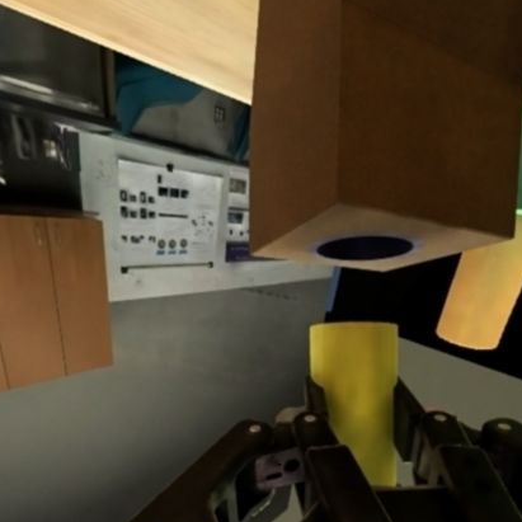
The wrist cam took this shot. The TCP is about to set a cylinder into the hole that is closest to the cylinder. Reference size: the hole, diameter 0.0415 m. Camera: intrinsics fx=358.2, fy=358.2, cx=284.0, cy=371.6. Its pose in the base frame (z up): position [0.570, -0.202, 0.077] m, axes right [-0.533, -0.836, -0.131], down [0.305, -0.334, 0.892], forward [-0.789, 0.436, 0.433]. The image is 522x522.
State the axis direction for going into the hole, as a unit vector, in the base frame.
[-0.24, 0.28, -0.93]

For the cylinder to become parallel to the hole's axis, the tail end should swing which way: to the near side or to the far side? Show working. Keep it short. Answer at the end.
If it were straight, the cylinder would be seen about 88° from end-on
It's seen about 85° from end-on
Its tail end leans 88 - 85 = 3° to the near side, so its leading end points to the far side
Final answer: far side

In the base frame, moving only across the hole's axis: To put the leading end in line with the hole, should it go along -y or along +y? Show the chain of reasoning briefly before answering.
Move right ≈ 3.8 mm, along [-0.36, -0.91, -0.19]
Move to the far side ≈ -0.3 mm, along [-0.90, 0.29, 0.32]
y: 3.8 × -0.91 + -0.3 × 0.29 = -3.5 mm
Final answer: -y

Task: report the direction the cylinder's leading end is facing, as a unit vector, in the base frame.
[-0.28, 0.31, -0.91]

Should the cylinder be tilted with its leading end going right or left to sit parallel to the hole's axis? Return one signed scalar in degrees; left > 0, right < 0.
-1

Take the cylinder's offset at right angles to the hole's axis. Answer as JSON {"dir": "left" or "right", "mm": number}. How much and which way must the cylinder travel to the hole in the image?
{"dir": "right", "mm": 3.8}

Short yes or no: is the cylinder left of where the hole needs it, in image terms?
Yes

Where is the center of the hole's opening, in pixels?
(363,249)

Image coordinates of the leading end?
(352,326)

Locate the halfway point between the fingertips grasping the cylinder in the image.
(349,393)

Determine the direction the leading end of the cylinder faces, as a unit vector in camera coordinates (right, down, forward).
[0.00, -1.00, -0.04]

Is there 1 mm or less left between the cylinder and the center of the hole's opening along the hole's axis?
no

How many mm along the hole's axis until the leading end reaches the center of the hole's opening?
32.7 mm

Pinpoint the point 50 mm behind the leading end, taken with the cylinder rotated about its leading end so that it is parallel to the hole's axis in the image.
(349,436)

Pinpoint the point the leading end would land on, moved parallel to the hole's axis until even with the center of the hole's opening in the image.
(355,250)
